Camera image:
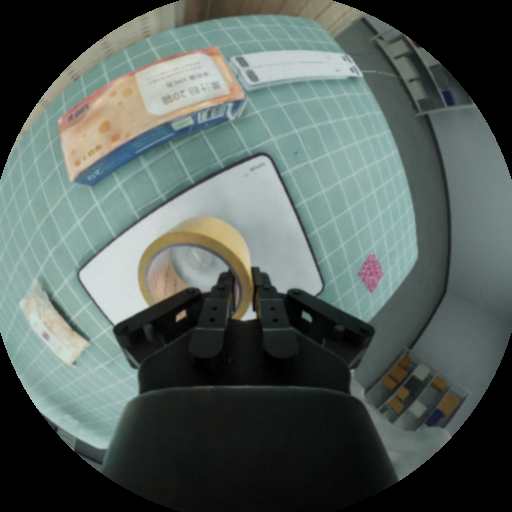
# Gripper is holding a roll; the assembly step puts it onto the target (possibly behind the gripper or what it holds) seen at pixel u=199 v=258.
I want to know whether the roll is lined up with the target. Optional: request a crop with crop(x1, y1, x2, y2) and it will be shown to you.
crop(130, 190, 270, 330)
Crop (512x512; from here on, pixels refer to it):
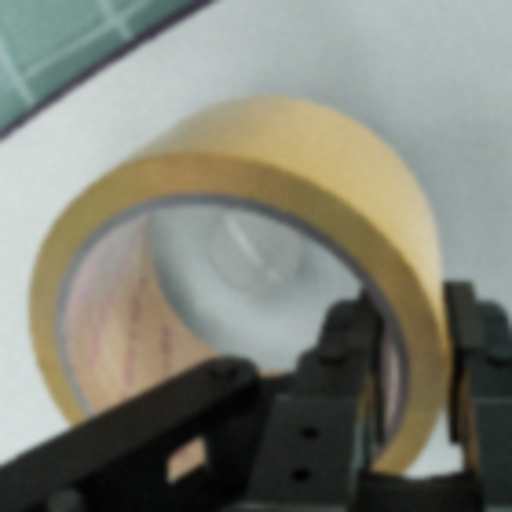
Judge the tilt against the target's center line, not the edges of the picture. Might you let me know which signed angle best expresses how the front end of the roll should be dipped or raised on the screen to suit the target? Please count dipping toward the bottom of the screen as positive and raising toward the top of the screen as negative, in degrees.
+9°
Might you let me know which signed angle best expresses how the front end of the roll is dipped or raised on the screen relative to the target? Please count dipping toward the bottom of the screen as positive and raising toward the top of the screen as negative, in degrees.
-9°
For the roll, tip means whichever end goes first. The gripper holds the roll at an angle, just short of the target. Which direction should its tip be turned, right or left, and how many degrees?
Left, 14 degrees
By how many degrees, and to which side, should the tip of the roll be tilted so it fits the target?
14° to the left
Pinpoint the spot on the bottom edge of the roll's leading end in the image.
[290, 397]
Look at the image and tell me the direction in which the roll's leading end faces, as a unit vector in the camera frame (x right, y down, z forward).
[-0.06, -0.39, 0.92]
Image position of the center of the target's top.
[255, 251]
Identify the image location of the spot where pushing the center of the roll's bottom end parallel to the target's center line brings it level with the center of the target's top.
[270, 248]
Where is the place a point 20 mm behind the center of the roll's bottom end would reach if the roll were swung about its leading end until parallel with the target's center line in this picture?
[275, 281]
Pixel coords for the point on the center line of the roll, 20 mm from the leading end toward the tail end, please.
[257, 293]
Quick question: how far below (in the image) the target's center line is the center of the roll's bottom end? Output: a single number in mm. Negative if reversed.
-0.5
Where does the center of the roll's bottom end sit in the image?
[272, 261]
